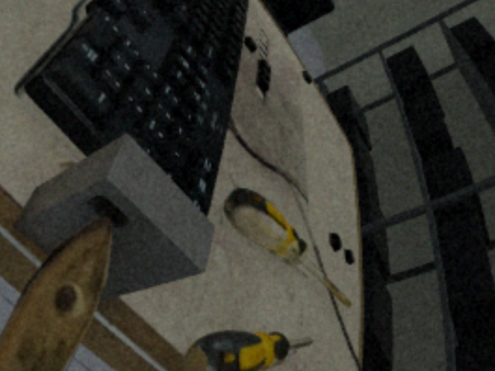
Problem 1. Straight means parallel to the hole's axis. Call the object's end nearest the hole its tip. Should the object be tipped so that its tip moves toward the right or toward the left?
Its tip should move toward the left.

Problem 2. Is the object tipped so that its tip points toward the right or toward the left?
Its tip points toward the right.

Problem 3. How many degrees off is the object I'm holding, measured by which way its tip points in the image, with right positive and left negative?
3°

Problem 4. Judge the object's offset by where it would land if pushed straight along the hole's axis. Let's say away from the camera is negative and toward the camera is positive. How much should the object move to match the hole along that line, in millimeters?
-10.2 mm

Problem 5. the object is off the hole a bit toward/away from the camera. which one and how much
toward, 10.2 mm

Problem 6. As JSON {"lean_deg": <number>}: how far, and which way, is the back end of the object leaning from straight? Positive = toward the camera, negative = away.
{"lean_deg": -3}

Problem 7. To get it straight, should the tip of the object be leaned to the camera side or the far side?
Lean it 3° to the far side.
